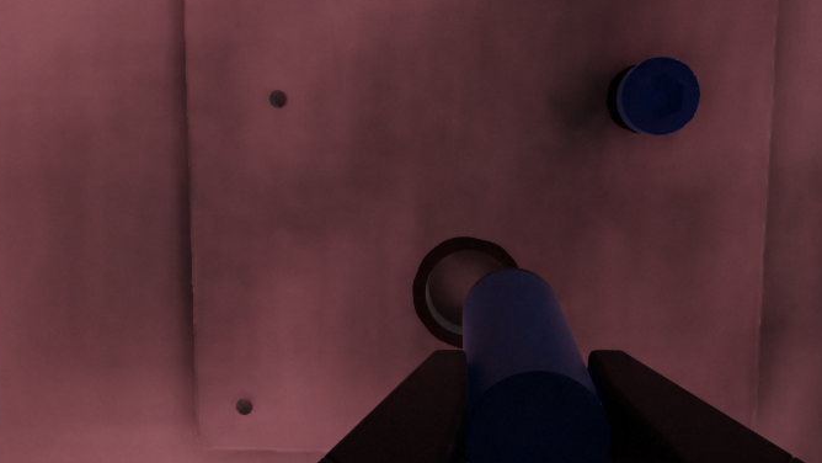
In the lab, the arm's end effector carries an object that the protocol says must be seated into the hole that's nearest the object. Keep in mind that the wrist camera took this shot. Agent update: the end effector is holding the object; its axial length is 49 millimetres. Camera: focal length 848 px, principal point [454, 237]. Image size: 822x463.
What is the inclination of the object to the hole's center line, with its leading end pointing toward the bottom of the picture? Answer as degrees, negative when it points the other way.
-4
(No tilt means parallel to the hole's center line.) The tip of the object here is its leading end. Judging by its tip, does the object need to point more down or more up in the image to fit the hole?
down
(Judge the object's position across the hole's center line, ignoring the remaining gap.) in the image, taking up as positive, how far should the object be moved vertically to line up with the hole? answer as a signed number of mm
-1.2 mm
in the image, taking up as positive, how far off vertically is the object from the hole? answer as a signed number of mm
+1.2 mm
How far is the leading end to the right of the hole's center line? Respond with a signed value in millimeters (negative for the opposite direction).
7.7
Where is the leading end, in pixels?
[510, 314]
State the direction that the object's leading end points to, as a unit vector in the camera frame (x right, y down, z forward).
[0.01, -0.19, 0.98]
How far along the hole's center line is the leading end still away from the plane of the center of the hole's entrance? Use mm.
Unclear from nearly end-on: about 22 to 39 mm. A look from the side would help.
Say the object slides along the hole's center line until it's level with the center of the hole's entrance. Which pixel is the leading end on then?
[509, 287]
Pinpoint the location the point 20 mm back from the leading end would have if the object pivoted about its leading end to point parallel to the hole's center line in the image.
[512, 343]
